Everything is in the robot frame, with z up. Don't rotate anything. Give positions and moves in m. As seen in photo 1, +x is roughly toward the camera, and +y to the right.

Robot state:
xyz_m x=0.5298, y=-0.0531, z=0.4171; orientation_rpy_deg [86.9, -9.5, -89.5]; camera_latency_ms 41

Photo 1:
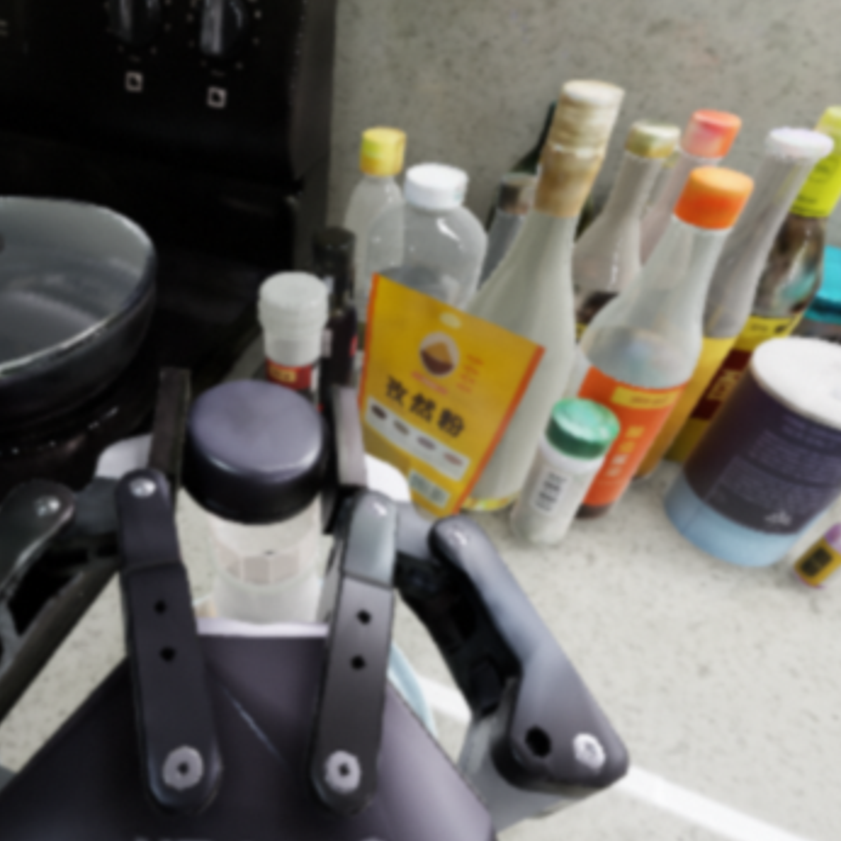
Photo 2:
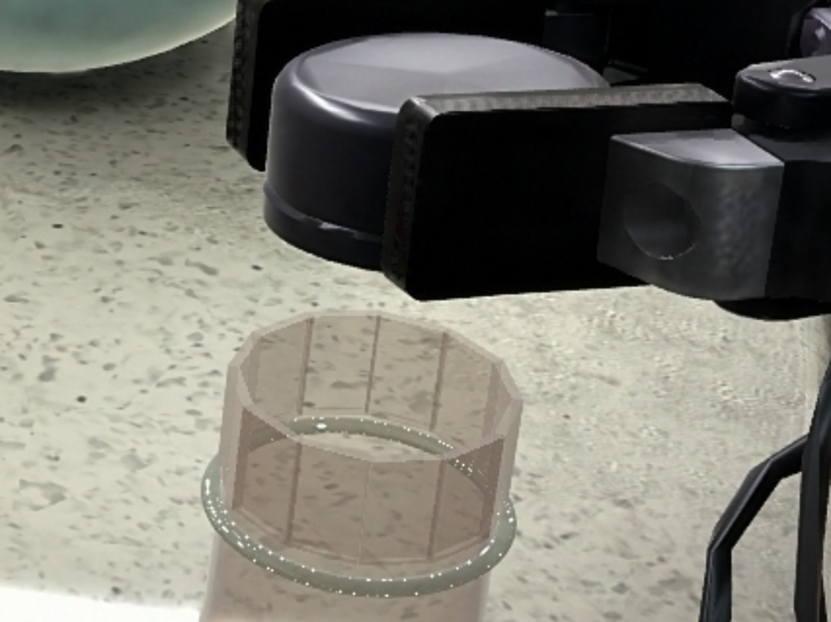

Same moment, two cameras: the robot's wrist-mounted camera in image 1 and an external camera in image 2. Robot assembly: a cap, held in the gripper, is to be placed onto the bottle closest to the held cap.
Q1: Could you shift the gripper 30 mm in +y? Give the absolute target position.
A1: x=0.5298, y=-0.0231, z=0.4171
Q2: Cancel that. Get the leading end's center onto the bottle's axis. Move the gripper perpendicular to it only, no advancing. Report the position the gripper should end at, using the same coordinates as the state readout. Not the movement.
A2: x=0.5262, y=-0.0497, z=0.4171
